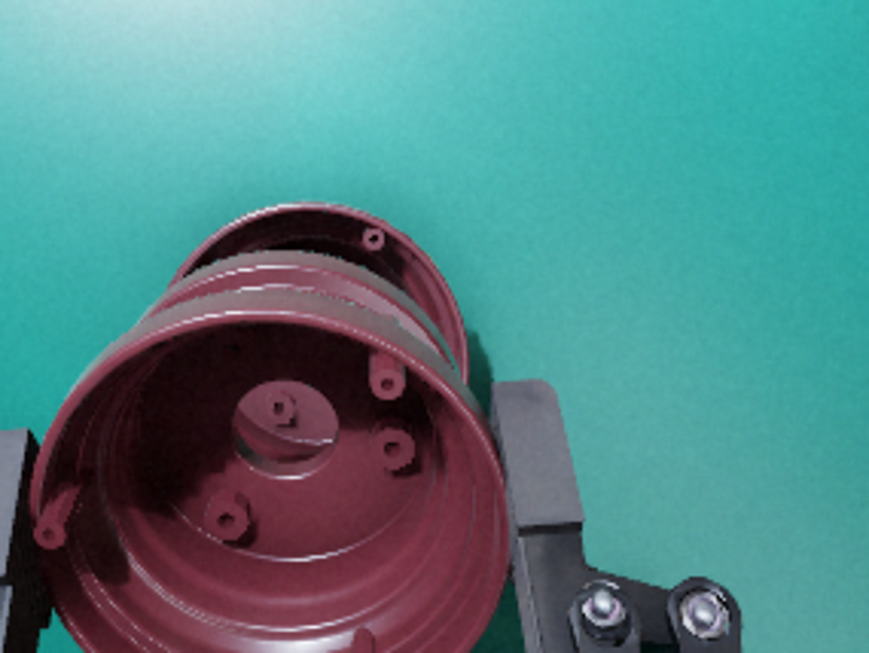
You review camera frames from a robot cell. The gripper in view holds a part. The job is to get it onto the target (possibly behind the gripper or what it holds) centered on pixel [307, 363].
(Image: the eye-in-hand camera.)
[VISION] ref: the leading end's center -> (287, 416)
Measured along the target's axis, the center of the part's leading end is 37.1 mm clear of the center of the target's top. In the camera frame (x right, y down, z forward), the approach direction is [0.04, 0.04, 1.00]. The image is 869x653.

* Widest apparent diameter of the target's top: 328 px
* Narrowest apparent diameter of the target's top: 318 px
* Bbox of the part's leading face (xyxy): [112, 249, 465, 571]
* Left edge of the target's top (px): (146, 362)
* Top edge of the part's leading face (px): (283, 248)
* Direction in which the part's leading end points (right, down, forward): [0.04, -0.23, 0.97]
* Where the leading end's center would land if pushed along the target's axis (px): (304, 362)
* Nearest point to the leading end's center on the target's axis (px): (291, 417)

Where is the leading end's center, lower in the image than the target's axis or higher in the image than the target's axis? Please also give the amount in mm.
0.2 mm higher

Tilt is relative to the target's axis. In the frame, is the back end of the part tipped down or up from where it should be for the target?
down
